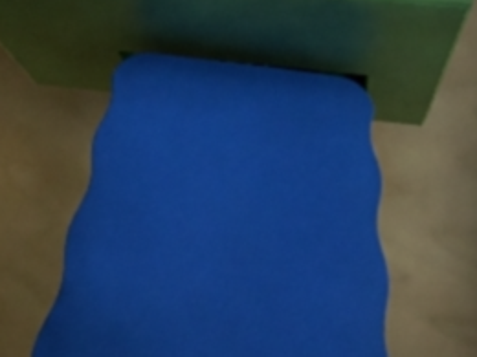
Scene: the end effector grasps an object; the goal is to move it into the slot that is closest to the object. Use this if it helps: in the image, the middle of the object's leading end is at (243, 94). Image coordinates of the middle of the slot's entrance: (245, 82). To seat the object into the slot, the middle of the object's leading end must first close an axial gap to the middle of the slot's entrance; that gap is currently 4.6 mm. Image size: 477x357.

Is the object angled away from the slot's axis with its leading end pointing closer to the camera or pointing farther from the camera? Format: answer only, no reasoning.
farther

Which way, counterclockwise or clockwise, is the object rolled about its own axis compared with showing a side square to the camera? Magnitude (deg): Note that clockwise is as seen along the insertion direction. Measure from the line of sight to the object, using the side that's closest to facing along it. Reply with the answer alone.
1° clockwise

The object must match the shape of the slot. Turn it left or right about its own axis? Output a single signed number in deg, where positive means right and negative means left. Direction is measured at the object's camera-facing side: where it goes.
-7

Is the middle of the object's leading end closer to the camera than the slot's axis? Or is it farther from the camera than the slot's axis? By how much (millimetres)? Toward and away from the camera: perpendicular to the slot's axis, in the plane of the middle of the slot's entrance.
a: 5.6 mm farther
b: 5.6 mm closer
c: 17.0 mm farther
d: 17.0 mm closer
b

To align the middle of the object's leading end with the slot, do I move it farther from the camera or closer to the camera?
farther

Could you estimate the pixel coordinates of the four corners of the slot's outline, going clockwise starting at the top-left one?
(117, 50), (372, 75), (365, 112), (138, 87)

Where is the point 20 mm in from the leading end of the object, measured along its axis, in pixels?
(233, 186)

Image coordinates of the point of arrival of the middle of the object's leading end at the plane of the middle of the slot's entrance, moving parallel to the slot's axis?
(246, 73)
